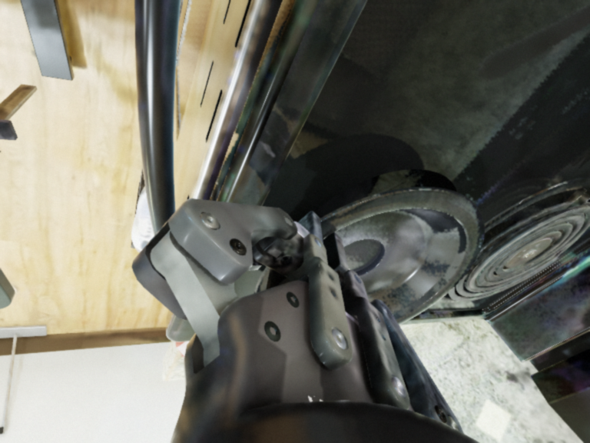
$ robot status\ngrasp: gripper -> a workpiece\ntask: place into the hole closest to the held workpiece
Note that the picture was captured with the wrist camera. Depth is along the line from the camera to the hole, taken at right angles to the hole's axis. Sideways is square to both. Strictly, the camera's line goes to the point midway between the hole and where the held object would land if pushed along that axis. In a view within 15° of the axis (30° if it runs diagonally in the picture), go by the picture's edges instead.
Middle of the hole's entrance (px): (370, 246)
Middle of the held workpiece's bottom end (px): (355, 255)
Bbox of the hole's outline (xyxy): [281, 169, 457, 298]
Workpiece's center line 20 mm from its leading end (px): (364, 273)
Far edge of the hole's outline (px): (388, 280)
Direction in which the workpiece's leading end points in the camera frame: [-0.23, -0.65, 0.72]
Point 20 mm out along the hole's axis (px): (381, 264)
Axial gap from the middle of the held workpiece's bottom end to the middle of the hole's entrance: 7.5 mm
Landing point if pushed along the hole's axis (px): (351, 249)
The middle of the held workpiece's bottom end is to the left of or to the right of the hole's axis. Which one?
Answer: Left
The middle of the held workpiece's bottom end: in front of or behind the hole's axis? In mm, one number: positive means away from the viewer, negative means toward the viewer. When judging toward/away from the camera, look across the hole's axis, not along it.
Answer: -12.2
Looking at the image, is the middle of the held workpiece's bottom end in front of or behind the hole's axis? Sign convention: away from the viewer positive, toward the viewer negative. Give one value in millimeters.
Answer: -12.2
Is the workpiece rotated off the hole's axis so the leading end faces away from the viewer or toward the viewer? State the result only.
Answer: Away
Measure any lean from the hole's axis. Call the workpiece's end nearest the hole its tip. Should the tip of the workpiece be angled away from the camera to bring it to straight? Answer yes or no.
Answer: no
